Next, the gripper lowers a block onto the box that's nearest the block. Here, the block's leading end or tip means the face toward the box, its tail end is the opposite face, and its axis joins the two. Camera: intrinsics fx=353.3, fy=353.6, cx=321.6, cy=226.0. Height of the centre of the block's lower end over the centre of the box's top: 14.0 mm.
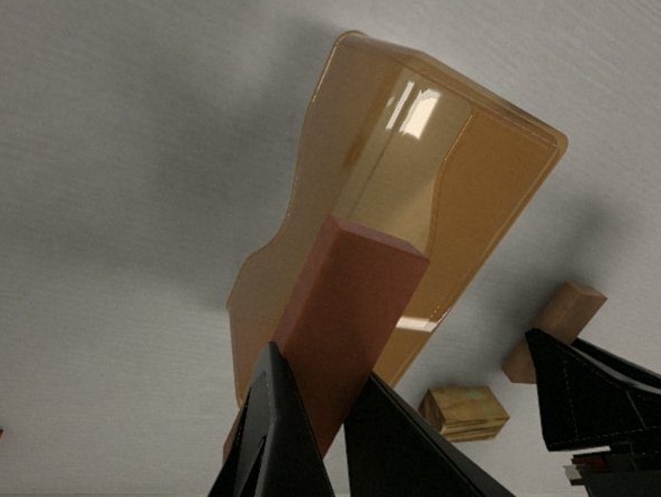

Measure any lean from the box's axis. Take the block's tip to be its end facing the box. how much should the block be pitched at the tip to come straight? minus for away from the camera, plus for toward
+7.5°
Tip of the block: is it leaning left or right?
Left.
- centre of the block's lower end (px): [310, 349]
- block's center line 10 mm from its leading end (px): [317, 371]
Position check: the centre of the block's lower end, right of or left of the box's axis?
left
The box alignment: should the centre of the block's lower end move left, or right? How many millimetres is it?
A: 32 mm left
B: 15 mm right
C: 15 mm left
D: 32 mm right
D
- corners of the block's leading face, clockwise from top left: [326, 211], [409, 241], [299, 454], [222, 446]
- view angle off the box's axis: 46.0°
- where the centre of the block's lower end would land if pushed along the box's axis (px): [304, 319]
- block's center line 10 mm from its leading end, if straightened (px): [316, 374]
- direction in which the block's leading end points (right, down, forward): [-0.22, -0.35, 0.91]
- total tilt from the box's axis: 8.2°
